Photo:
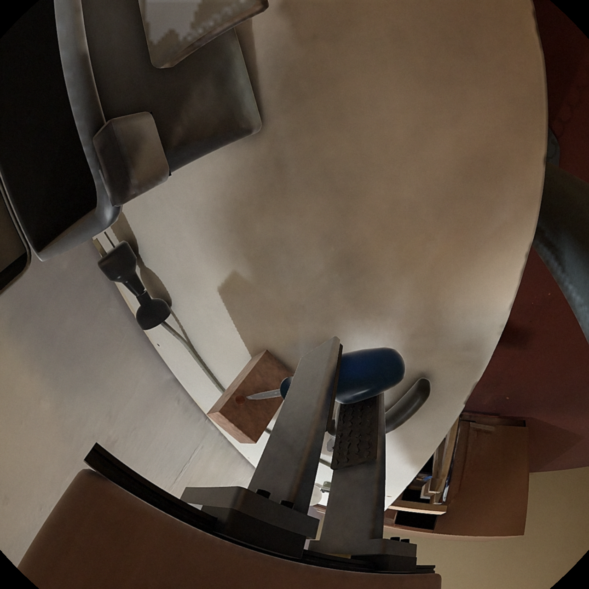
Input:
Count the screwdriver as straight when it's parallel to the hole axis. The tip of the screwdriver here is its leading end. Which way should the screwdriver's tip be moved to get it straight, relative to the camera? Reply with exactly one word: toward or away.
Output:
toward
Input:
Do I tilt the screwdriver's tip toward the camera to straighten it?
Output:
Yes.
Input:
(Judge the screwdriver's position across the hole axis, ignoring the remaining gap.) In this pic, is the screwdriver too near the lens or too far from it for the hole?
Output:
Too far
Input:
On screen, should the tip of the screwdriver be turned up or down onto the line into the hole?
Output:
down
